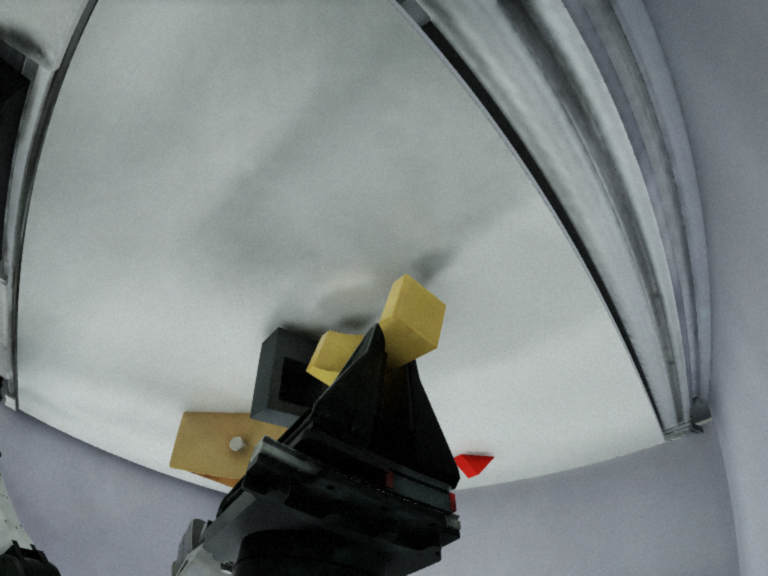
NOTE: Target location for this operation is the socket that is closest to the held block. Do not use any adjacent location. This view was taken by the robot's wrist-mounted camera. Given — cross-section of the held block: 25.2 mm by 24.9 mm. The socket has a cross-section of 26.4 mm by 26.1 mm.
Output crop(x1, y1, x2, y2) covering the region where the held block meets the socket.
crop(250, 230, 500, 480)
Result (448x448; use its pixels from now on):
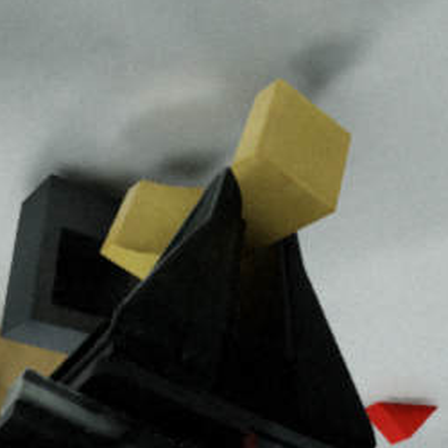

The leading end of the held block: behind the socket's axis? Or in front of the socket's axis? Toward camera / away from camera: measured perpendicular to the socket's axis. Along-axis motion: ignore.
Behind

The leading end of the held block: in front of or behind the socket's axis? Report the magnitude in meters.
Behind, 0.0123 m

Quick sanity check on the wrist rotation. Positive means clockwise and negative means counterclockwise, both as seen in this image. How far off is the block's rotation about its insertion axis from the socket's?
17°

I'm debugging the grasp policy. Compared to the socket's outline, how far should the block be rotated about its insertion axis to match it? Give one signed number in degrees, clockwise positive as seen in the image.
-17°

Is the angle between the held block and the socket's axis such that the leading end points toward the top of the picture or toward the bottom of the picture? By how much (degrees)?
Up, 1°

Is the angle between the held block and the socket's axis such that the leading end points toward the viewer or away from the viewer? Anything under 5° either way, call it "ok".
ok

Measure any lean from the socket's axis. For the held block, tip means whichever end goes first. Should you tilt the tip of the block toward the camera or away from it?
toward

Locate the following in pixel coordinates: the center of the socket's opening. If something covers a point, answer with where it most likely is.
(93, 275)

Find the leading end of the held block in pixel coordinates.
(146, 241)

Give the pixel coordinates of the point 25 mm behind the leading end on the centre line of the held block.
(190, 215)

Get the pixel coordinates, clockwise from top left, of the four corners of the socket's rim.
(61, 226), (132, 249), (125, 323), (50, 303)

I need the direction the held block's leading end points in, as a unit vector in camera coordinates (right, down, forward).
[-0.59, 0.44, 0.67]

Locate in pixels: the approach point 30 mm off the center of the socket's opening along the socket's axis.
(140, 245)

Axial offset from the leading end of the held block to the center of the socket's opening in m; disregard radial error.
0.0172 m

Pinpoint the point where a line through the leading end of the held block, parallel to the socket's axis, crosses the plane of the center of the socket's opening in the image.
(119, 258)

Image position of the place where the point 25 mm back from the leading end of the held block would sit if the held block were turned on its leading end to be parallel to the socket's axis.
(191, 212)

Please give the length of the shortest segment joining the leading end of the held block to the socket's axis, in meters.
0.0123 m

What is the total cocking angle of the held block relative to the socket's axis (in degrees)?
2°
